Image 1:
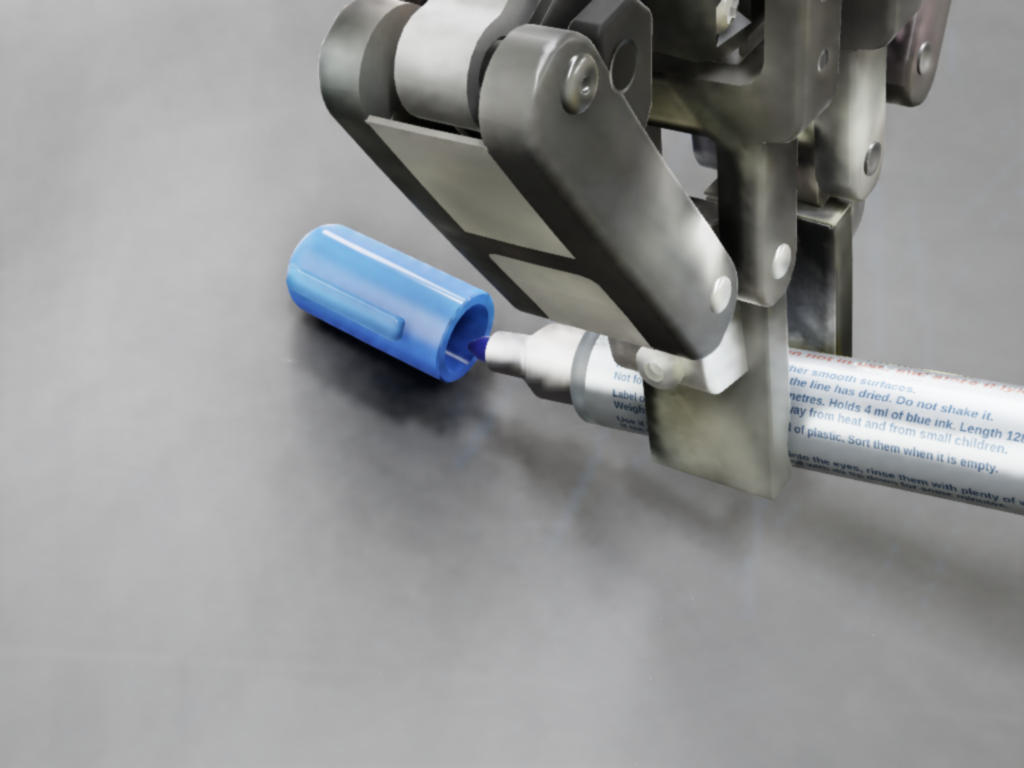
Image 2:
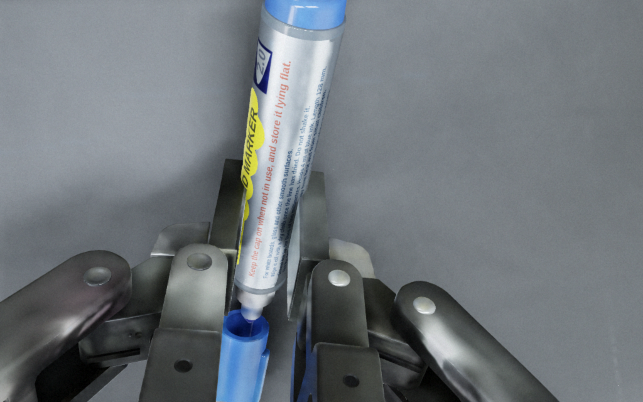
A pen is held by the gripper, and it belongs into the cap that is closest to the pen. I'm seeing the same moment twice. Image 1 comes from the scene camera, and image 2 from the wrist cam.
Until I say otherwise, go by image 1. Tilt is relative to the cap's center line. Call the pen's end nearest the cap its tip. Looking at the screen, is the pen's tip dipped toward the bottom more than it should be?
Yes
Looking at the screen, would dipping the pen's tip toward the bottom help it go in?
No
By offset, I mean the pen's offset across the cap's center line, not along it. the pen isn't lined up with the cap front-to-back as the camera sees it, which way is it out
forward, toward the camera
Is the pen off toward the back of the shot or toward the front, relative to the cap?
Toward the front
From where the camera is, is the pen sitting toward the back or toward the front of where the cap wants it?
front
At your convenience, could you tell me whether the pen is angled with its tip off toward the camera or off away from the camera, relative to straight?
Away
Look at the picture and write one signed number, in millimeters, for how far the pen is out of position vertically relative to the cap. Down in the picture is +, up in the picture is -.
+1.1 mm
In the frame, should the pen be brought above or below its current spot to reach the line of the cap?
Above
